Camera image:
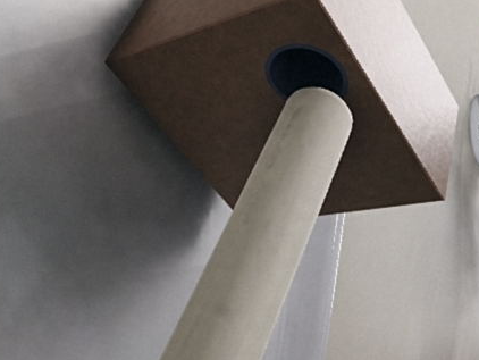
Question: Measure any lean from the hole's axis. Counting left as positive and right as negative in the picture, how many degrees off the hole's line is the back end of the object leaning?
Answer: 4.4°
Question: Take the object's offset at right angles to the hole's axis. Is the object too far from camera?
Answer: Yes
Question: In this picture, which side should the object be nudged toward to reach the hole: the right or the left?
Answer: It should be nudged toward the left.
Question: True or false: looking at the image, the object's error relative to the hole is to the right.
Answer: True
